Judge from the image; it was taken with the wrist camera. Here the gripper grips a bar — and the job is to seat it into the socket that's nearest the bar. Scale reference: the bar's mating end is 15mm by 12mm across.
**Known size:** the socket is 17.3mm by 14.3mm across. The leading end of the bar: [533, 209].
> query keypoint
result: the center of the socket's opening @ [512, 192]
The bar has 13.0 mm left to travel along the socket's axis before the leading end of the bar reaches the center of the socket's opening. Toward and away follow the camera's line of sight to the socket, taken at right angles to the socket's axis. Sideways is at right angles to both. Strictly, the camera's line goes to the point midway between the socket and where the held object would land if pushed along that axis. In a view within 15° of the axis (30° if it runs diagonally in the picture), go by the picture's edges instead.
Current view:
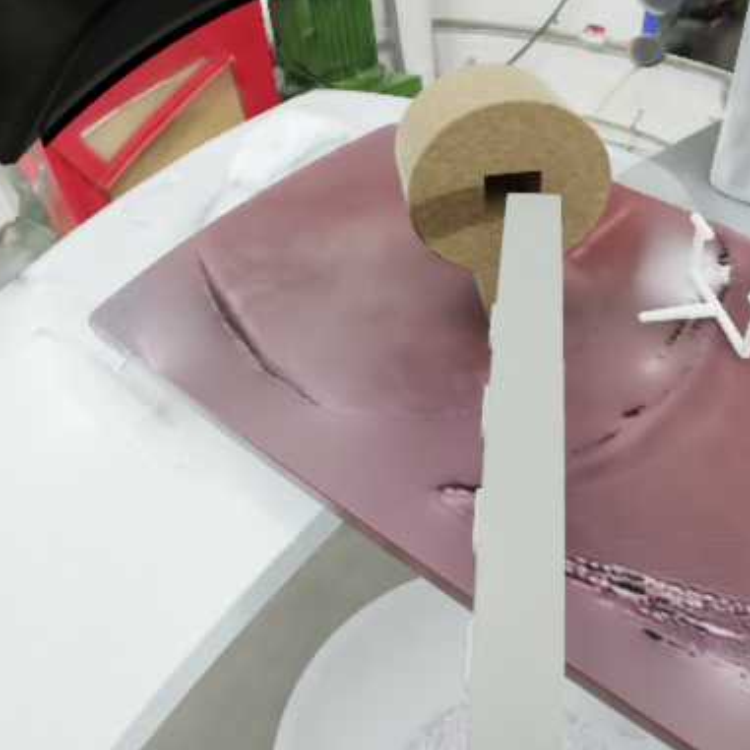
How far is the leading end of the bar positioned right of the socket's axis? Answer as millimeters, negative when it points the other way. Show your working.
Leading end at [533, 209], socket at [512, 192]
Gap along the axis ≈ 13.0 mm
Pushed straight in, it lands at [522, 190]
Its miss has a component of 9.6 px right
Scale that way ≈ 3.29 px/mm
Offset = 9.6 / 3.29 = 2.9 mm
Answer: 2.9

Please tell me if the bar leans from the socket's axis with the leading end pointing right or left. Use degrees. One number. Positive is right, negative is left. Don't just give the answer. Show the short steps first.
Leading end at [533, 209]
50 mm back along its center line: [528, 321]
If it were straight, that would be at [587, 311]
The difference has a component of 57.1 px left
At about 4.26 px/mm, that's 57.1 / 4.26 = 13.4 mm
Its back end leans asin(13.4 / 50) = 16° that way, so its leading end points right
Answer: 16

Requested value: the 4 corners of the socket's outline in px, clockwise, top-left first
[484, 175], [541, 170], [539, 209], [485, 215]

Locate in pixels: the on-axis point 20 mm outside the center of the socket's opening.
[529, 223]
